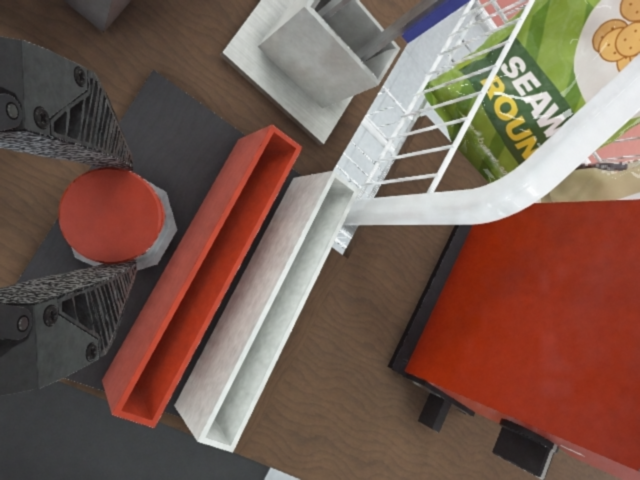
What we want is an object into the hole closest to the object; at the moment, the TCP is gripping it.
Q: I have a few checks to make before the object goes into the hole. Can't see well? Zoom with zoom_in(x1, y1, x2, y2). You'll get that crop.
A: zoom_in(30, 120, 200, 290)
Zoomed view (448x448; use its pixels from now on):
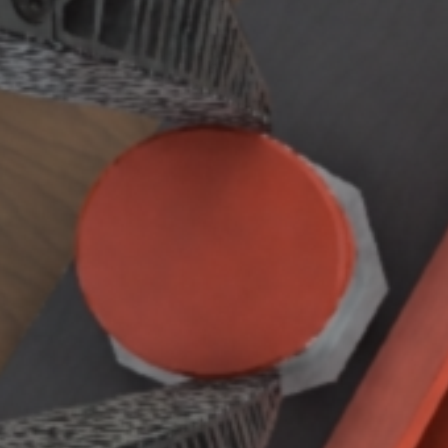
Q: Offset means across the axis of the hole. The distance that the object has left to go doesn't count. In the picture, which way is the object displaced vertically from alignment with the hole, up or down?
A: Up
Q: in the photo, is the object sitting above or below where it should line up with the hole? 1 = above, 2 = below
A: 1
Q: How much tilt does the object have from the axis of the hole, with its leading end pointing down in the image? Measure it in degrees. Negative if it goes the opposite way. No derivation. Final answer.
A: -1
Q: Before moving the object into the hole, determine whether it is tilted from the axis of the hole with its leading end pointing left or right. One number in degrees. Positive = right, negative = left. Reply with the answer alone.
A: +21
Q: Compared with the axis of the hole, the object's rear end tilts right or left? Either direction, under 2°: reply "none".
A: left
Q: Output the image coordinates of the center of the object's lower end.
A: [264, 251]
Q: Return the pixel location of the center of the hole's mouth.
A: [245, 272]
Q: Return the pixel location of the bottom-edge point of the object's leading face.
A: [266, 339]
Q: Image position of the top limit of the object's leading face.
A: [262, 163]
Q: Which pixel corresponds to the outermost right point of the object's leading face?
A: [356, 252]
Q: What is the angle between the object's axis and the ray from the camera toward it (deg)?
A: 13°
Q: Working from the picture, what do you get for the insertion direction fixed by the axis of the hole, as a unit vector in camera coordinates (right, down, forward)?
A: [-0.51, -0.04, 0.86]
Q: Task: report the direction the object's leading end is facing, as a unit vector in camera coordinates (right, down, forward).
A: [-0.17, -0.06, 0.98]
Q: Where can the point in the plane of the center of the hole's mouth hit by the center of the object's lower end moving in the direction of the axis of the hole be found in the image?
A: [243, 253]
